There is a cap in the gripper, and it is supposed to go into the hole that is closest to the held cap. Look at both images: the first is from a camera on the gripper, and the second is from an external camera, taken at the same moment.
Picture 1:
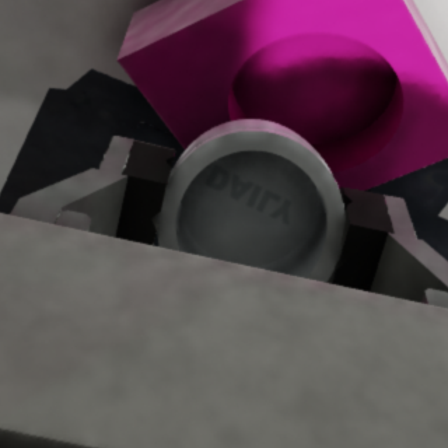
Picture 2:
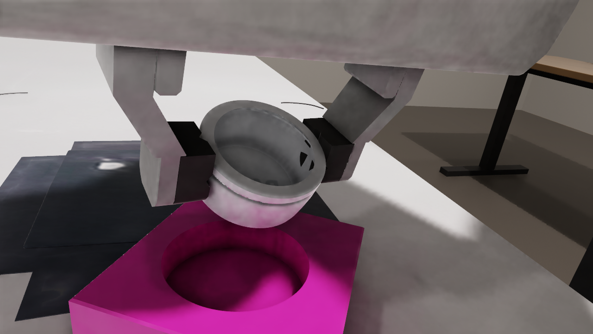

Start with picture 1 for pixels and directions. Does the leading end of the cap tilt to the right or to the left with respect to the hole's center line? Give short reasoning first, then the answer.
Leading end at (249, 197)
10 mm back along its center line: (250, 212)
If it were straight, that would be at (247, 230)
The difference has a component of 3.3 px to the right
At about 4.45 px/mm, that's 3.3 / 4.45 = 0.7 mm
Its tail end leans asin(0.7 / 10) = 4° that way, so its leading end points to the left
So: left
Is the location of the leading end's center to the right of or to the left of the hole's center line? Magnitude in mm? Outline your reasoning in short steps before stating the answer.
Leading end at (249, 197), hole at (315, 106)
Gap along the axis ≈ 14.0 mm
Pushed straight in, it lands at (251, 157)
Its miss has a component of 64.2 px to the left
Scale that way ≈ 4.01 px/mm
Offset = 64.2 / 4.01 = 16.0 mm
So: left, 16.0 mm
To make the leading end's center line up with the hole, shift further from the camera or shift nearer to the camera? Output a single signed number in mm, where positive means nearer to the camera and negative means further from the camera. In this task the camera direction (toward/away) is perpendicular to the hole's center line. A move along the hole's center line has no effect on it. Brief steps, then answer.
Picture 1: leading end at (249, 197), hole at (315, 106)
Picture 2: leading end at (247, 182), hole at (237, 258)
Let g be the gap along the axis, d the offset away from picture 1's camera, and s the offset to the right in picture 1
s ≈ -16.0 mm
In picture 1 it looks 20.2 mm out along the axis: 0.61 g + 0.79 d + 0.06 s = 20.2
In picture 2 it looks 1.5 mm across the axis (right is positive): -0.66 d - 0.75 s = 1.5
Solving: g = 14.1 mm, d = 15.9 mm
So: 15.9
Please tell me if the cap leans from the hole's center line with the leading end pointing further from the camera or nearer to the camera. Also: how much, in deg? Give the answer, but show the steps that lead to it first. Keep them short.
Leading end at (249, 197)
10 mm back along its center line: (250, 212)
If it were straight, that would be at (247, 230)
The difference has a component of 14.8 px nearer to the camera
At about 3.31 px/mm, that's 14.8 / 3.31 = 4.5 mm
Its tail end leans asin(4.5 / 10) = 27° that way, so its leading end points further from the camera
So: further, 27°
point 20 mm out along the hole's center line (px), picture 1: (319, 163)
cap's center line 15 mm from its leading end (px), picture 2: (262, 152)
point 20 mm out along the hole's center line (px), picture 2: (242, 198)
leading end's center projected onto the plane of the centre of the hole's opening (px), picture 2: (244, 218)
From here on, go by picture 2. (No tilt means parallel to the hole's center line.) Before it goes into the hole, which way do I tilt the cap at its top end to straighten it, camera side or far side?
Far side
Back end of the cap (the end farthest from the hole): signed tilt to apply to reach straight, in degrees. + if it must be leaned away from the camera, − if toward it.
23°
